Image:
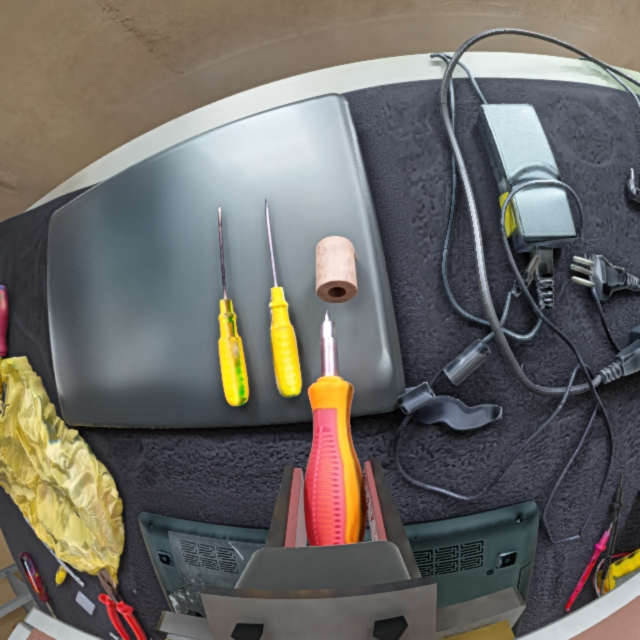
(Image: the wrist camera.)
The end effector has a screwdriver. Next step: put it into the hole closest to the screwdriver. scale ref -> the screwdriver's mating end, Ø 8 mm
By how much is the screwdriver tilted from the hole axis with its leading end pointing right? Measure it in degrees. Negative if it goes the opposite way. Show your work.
Leading end at x=327, y=309
50 mm back along its center line: x=332, y=413
If it were straight, that would be at x=329, y=413
The difference has a component of 2.3 px right
At about 2.41 px/mm, that's 2.3 / 2.41 = 1.0 mm
Its rear end leans asin(1.0 / 50) = 1° that way, so its leading end points left
Answer: -1
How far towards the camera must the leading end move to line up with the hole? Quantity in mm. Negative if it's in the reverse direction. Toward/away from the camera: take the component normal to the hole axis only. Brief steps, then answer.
Leading end at x=327, y=309, hole at x=336, y=292
Gap along the axis ≈ 12.3 mm
Pushed straight in, it lands at x=326, y=288
Its miss has a component of 4.0 px closer to the camera
Scale that way ≈ 1.13 px/mm
Offset = 4.0 / 1.13 = 3.5 mm
Answer: -3.5
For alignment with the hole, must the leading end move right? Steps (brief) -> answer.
Leading end at x=327, y=309, hole at x=336, y=292
Gap along the axis ≈ 12.3 mm
Pushed straight in, it lands at x=326, y=288
Its miss has a component of 10.3 px left
Scale that way ≈ 1.99 px/mm
Offset = 10.3 / 1.99 = 5.2 mm
Answer: Yes
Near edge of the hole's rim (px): x=336, y=286
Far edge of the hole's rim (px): x=337, y=297
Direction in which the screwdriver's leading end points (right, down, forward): [-0.03, -0.88, 0.48]
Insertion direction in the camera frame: [-0.01, -0.87, 0.49]
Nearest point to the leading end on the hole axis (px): x=337, y=313
